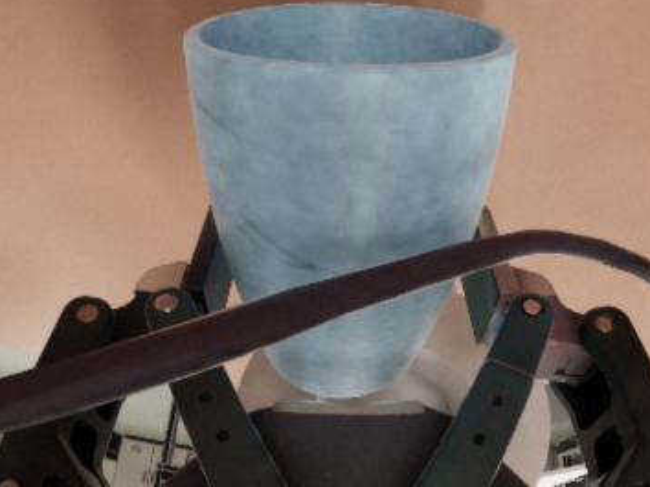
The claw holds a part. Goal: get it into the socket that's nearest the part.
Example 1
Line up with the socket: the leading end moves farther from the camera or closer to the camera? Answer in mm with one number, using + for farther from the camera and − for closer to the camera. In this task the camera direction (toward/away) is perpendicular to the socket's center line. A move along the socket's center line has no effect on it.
-9.8

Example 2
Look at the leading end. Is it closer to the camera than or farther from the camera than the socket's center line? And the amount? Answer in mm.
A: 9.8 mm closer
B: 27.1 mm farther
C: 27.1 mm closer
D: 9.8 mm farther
D

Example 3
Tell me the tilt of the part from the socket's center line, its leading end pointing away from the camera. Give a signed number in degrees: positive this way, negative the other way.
-17

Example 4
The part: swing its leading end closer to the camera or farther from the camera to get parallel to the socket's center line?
Farther

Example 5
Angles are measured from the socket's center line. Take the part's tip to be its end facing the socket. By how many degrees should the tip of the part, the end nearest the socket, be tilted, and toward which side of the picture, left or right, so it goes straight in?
4° to the left

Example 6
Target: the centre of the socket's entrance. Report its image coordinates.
[397, 415]

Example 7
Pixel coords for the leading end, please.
[340, 338]

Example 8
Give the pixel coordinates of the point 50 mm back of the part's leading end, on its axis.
[345, 223]

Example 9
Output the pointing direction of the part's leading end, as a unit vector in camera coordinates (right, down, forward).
[0.00, 0.91, 0.40]

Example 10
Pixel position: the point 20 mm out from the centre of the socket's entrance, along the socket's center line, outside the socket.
[403, 403]

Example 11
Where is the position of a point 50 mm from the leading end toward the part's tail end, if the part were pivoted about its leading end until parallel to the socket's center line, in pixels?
[344, 262]

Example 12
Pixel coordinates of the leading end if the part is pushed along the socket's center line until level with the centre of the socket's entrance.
[338, 381]

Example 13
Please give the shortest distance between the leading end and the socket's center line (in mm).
29.9 mm
